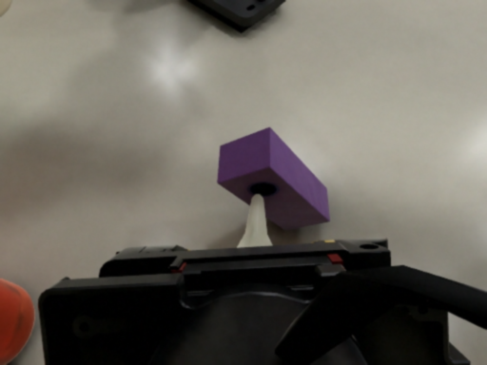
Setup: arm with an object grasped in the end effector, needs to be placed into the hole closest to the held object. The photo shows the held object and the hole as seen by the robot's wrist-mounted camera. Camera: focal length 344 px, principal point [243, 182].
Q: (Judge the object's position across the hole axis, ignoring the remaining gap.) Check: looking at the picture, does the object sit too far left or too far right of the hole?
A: Too far left
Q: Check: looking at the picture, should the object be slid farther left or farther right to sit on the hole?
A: Farther right
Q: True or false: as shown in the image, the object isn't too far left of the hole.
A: False
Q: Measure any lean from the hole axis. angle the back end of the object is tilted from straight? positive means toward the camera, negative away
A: -8°
